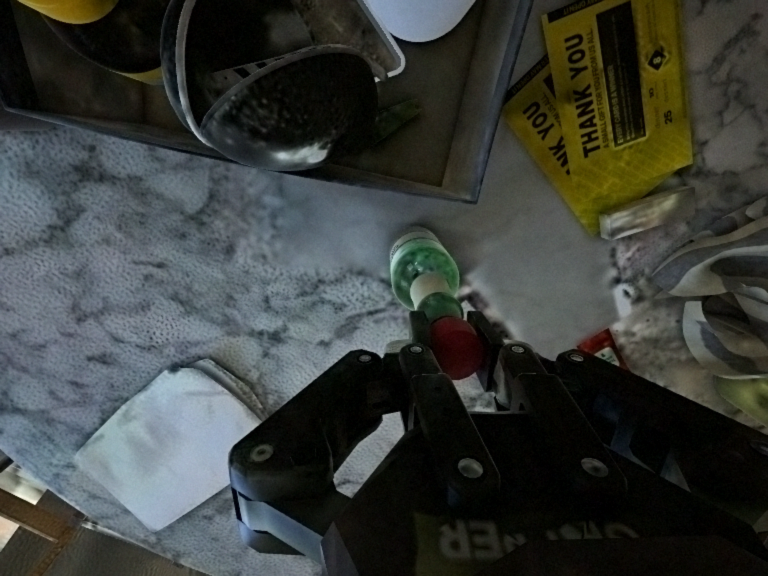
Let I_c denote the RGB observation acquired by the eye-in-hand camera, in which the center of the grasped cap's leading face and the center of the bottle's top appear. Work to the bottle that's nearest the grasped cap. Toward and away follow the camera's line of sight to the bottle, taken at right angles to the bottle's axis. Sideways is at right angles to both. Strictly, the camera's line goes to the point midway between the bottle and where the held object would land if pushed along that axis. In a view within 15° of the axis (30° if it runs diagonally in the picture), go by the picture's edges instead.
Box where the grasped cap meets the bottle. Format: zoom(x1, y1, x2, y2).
zoom(390, 280, 490, 380)
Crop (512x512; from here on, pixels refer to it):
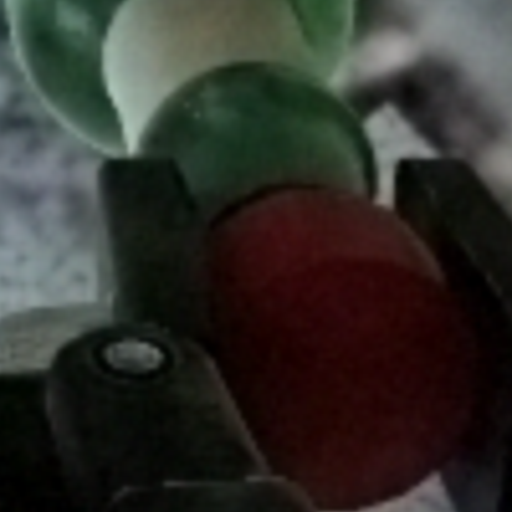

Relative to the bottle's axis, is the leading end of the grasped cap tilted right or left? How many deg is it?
0°

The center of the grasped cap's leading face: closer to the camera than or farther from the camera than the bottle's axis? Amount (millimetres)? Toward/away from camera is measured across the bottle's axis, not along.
1.8 mm closer

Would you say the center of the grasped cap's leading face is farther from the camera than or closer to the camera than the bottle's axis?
Closer

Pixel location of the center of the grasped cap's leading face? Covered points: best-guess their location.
(306, 306)

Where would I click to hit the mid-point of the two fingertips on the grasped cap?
(275, 246)

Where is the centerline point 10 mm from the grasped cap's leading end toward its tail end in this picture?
(327, 362)

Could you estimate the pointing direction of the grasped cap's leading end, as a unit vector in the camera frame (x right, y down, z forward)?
[0.00, -0.32, 0.95]

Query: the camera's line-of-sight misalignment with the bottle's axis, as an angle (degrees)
28

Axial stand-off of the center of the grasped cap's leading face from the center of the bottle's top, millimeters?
11.5 mm

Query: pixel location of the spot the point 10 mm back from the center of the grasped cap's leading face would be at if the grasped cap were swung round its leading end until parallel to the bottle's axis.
(328, 363)

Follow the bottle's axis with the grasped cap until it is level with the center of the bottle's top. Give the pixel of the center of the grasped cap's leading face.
(284, 250)

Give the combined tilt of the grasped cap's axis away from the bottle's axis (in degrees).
1
